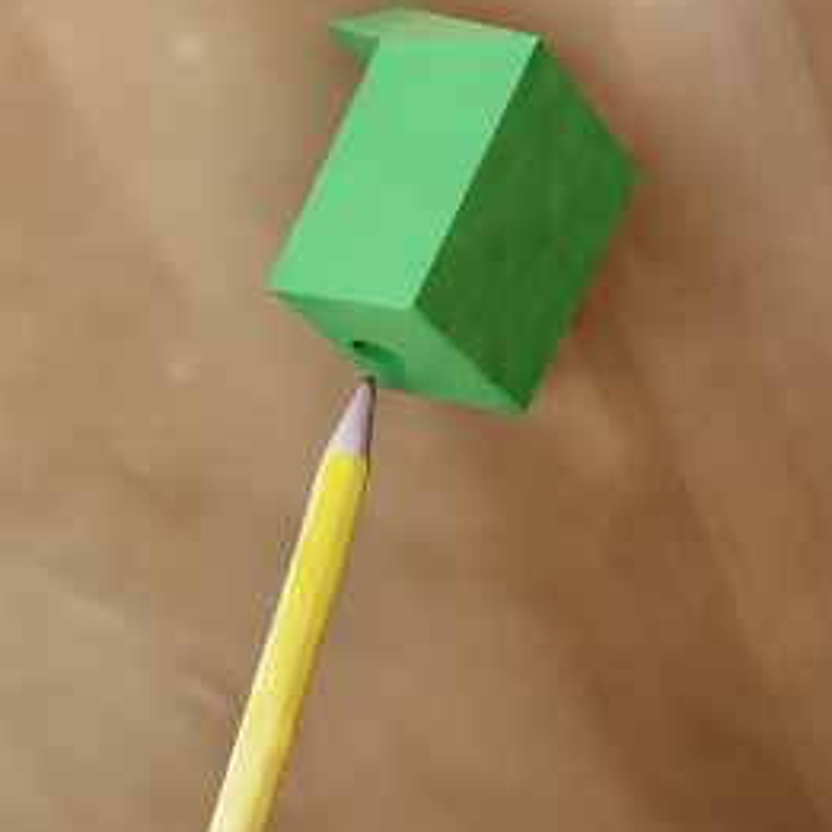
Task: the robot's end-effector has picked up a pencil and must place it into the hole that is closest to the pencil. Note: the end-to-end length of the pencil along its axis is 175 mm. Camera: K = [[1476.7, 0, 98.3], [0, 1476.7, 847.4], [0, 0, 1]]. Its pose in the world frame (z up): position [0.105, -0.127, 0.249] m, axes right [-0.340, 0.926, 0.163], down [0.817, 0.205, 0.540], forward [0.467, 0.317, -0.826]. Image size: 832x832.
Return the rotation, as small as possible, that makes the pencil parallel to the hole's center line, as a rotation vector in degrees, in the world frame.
[3, 25, 4]
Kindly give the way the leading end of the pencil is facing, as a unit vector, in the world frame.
[-0.68, 0.20, -0.71]
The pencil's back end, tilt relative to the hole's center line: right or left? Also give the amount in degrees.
Right, 7 deg
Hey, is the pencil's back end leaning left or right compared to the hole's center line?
Right
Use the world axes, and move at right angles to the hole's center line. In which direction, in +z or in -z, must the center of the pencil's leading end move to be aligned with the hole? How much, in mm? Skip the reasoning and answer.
+z, 4.2 mm
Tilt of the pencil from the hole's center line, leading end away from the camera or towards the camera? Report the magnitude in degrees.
Away, 25 deg
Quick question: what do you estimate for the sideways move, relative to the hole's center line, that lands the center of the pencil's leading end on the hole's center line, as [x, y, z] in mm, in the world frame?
[-2.0, -2.3, 4.2]
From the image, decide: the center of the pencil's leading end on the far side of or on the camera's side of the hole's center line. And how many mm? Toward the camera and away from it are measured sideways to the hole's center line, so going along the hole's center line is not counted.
Far side, 5.1 mm
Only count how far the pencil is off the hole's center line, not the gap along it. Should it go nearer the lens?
Yes
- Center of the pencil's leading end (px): (370, 378)
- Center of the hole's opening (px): (378, 354)
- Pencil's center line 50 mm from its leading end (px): (282, 668)
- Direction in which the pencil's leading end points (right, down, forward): [0.30, -0.89, 0.33]
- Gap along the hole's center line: 2.2 mm
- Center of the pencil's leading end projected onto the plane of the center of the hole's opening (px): (377, 364)
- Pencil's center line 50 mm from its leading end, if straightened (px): (224, 688)
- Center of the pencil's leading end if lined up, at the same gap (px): (371, 368)
